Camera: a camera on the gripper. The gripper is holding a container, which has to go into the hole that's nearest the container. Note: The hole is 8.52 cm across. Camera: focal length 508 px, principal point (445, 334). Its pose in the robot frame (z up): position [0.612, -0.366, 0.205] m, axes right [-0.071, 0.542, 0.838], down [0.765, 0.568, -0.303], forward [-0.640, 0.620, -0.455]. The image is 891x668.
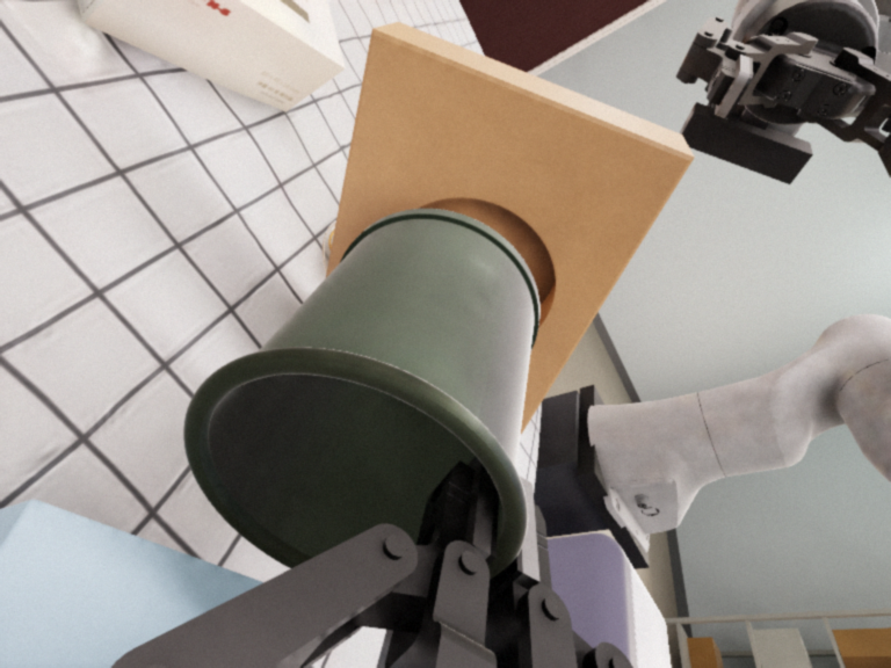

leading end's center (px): (436, 307)
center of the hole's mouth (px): (466, 282)
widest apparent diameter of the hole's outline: 176 px
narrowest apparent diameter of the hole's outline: 151 px
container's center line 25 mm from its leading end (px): (420, 341)
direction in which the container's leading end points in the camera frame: [0.22, -0.55, 0.81]
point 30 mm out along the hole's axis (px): (452, 316)
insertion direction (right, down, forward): [0.23, -0.57, 0.79]
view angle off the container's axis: 34°
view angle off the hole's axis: 31°
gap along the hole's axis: 44.0 mm
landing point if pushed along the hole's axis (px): (458, 258)
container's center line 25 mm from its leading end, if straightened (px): (419, 342)
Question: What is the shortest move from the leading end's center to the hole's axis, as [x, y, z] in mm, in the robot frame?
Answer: [3.8, 12.3, -3.1]
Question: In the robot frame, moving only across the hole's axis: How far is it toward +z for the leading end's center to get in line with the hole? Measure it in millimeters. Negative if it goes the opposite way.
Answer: -3.1
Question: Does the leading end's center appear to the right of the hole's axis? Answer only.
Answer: no
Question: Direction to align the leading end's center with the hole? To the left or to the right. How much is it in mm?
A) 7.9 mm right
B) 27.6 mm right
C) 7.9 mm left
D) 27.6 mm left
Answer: A
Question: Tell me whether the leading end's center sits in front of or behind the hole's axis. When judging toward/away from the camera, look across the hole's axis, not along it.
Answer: in front
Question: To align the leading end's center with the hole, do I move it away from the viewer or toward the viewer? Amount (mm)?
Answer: 10.6 mm away
